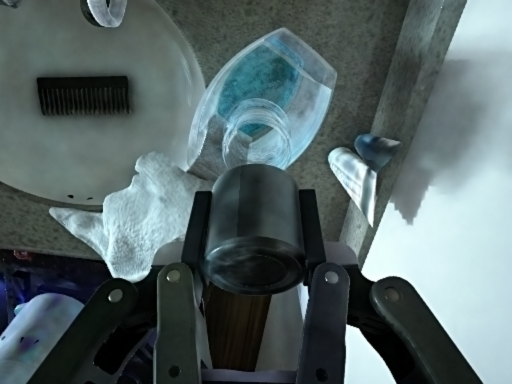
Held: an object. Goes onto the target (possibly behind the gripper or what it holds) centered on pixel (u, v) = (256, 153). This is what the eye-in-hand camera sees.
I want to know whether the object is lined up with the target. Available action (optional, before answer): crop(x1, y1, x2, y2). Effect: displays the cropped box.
crop(80, 70, 340, 330)
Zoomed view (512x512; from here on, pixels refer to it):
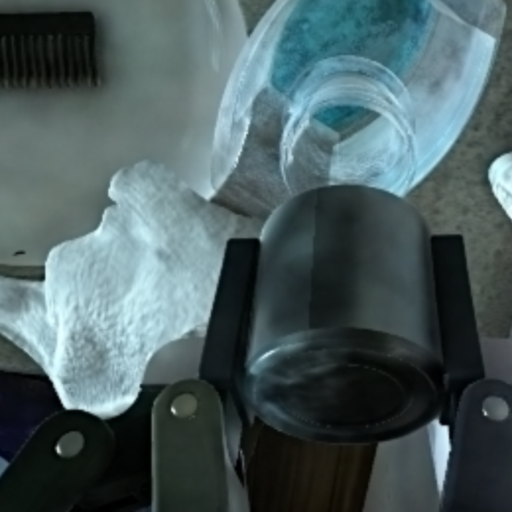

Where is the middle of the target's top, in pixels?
[348, 165]

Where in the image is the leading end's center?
[347, 248]

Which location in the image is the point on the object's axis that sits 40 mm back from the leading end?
[344, 391]

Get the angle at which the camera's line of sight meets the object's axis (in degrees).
46 degrees

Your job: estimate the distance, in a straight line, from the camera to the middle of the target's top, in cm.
15.0 cm

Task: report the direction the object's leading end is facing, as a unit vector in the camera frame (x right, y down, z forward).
[0.01, -0.70, 0.71]

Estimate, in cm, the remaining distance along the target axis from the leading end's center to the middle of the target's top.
1.40 cm

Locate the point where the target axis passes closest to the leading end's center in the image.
[348, 183]

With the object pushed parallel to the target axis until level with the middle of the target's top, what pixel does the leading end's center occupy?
[347, 225]

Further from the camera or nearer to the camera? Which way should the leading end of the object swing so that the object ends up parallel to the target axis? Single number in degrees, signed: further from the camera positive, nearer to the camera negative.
19

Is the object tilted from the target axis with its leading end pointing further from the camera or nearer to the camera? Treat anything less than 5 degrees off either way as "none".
nearer

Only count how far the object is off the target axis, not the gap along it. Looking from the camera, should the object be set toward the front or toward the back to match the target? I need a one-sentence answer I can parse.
It should be set toward the front.
